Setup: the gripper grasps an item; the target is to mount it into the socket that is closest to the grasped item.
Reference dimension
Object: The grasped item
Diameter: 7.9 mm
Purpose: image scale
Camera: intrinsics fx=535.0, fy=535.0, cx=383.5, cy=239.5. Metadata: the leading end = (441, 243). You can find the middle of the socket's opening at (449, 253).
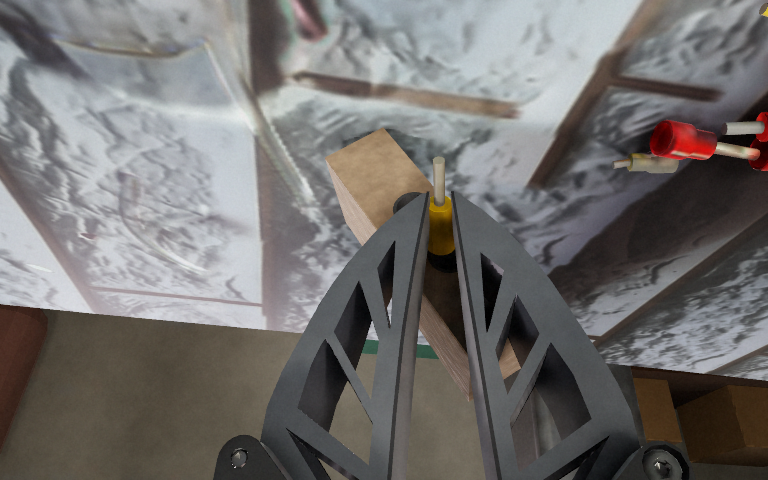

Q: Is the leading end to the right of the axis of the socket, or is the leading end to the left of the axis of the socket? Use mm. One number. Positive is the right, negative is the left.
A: -2
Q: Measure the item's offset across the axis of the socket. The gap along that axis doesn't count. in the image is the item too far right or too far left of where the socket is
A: too far left
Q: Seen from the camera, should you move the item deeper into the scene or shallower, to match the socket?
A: Shallower
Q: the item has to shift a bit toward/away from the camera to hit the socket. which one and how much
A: toward, 2 mm
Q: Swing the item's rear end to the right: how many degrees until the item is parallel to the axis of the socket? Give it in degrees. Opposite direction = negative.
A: -1
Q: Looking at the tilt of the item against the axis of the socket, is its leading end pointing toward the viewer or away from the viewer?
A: toward
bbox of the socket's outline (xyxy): [430, 238, 467, 269]
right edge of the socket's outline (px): (468, 252)
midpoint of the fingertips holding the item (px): (440, 221)
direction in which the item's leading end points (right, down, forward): [0.11, 0.66, 0.74]
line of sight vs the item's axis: 41 deg
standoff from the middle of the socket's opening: 2 mm
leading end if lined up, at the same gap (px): (449, 248)
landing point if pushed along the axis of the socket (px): (441, 248)
